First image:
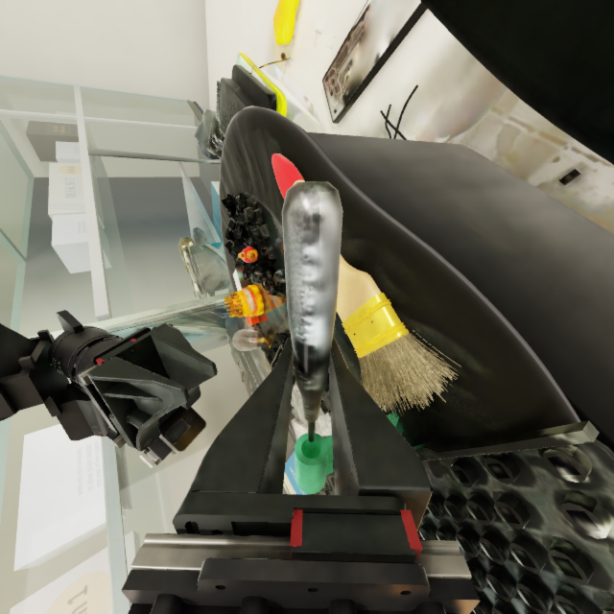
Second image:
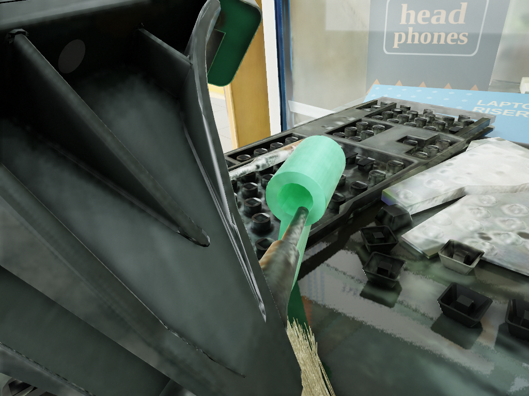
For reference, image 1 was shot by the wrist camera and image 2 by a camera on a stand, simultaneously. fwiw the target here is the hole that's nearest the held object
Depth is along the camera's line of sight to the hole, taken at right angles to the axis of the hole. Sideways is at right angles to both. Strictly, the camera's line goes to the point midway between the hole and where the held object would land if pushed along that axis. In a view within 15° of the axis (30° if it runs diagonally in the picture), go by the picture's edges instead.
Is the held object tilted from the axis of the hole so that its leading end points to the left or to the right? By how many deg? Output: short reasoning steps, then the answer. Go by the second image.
Leading end at [302, 211]
30 mm back along its center line: [277, 267]
If it were straight, that would be at [273, 265]
The difference has a component of 5.1 px to the right
At about 3.61 px/mm, that's 5.1 / 3.61 = 1.4 mm
Its rear end leans asin(1.4 / 30) = 3° that way, so its leading end points to the left
Answer: 3 deg left
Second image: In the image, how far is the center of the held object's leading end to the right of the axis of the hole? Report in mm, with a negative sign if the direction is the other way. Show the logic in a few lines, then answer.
Leading end at [302, 211], hole at [294, 200]
Gap along the axis ≈ 2.9 mm
Pushed straight in, it lands at [305, 207]
Its miss has a component of 12.8 px to the right
Scale that way ≈ 2.87 px/mm
Offset = 12.8 / 2.87 = 4.5 mm
Answer: +4.5
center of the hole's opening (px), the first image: [311, 448]
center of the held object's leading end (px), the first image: [311, 438]
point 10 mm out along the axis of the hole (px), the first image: [311, 439]
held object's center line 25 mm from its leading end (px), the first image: [311, 413]
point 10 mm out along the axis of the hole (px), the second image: [285, 214]
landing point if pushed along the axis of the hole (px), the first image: [311, 441]
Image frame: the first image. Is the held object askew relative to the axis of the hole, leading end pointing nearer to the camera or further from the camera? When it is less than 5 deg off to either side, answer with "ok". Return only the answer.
ok
